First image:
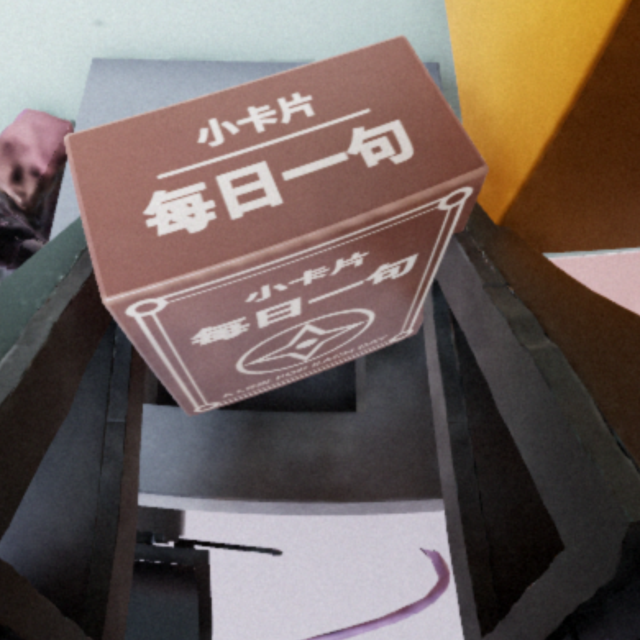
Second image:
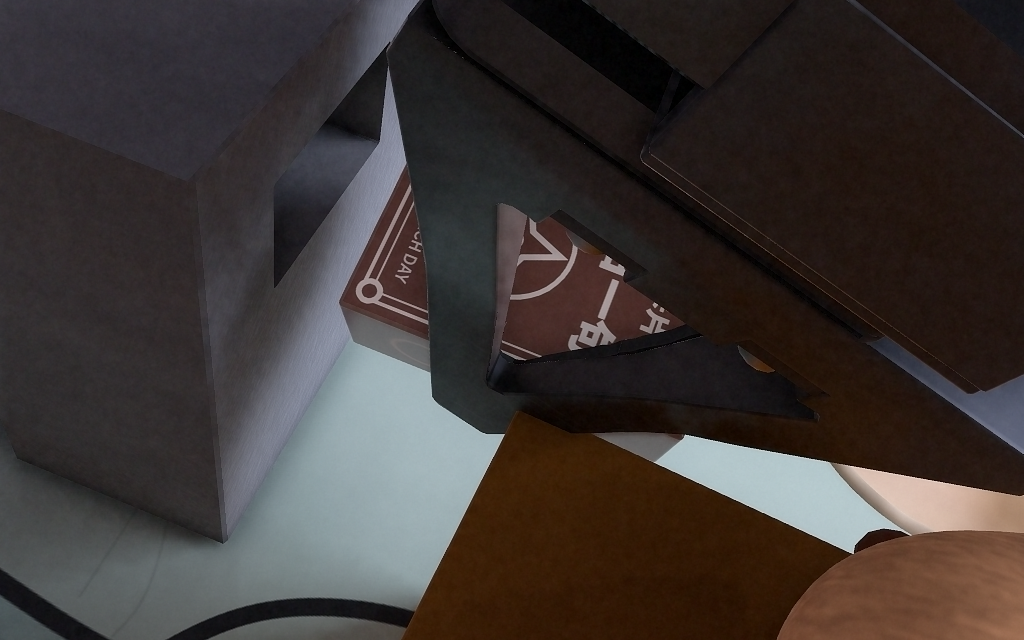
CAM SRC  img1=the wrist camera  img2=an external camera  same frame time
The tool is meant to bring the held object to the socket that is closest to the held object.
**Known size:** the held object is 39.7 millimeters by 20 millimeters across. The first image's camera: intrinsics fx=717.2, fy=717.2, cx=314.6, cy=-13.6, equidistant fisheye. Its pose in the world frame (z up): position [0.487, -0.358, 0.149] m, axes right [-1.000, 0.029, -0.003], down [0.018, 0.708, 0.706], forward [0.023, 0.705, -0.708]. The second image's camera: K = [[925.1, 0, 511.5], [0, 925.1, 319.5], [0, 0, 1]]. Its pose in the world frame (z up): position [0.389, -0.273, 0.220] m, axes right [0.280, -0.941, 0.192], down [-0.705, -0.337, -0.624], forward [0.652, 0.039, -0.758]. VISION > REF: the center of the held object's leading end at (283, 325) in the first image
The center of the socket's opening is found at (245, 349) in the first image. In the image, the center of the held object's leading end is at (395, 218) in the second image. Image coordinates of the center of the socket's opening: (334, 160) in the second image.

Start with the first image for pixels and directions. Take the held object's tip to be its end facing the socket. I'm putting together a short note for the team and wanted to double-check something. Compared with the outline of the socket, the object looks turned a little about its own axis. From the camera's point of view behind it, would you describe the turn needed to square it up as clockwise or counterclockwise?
Clockwise
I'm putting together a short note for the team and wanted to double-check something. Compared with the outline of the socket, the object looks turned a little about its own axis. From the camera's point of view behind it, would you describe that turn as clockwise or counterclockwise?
Counterclockwise
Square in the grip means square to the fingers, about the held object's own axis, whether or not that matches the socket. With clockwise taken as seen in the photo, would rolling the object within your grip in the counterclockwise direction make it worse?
Yes
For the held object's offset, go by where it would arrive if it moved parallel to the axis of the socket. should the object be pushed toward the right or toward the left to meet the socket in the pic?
toward the left
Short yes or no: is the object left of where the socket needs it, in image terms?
No
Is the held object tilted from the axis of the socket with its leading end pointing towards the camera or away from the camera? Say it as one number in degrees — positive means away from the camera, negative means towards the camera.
0.2
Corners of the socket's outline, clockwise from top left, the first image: (137, 285), (363, 292), (366, 411), (123, 401)
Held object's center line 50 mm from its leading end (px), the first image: (272, 179)
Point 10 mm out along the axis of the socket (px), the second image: (388, 181)
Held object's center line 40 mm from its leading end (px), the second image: (621, 306)
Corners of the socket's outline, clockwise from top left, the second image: (391, 39), (379, 142), (273, 289), (273, 185)
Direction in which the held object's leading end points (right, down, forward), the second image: [-0.93, -0.37, 0.07]
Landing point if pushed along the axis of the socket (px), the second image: (314, 187)
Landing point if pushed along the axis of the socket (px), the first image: (286, 349)
